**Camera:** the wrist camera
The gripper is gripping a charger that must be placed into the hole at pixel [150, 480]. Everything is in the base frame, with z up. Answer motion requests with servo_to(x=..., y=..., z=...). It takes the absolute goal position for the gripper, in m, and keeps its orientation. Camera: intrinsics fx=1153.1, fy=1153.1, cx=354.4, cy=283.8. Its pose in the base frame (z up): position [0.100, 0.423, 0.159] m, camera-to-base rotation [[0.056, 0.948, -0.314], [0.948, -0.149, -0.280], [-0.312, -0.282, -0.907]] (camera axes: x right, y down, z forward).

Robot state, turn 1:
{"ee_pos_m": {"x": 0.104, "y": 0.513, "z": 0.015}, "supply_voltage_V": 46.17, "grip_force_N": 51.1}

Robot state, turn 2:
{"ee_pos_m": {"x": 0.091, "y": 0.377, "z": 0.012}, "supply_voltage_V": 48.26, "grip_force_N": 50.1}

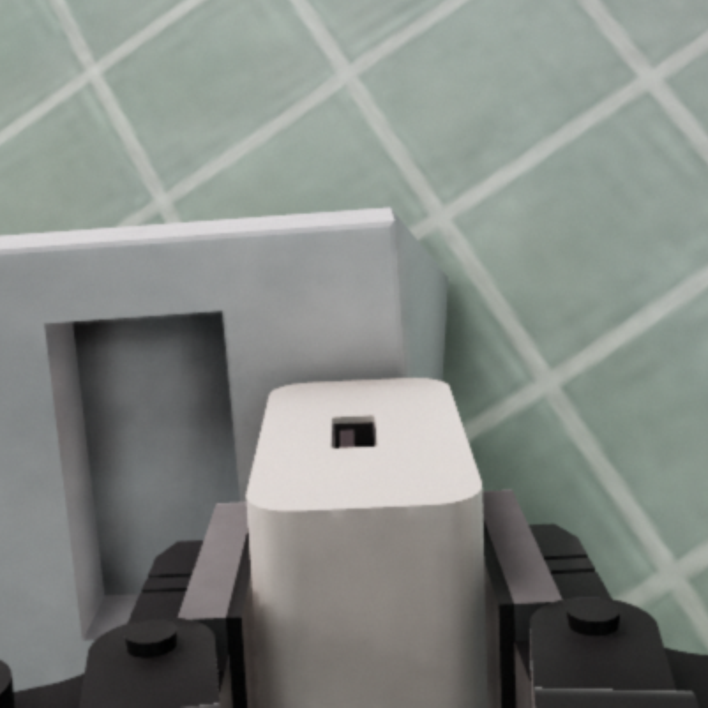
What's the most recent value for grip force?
50.1 N
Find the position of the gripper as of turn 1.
{"x": 0.104, "y": 0.513, "z": 0.015}
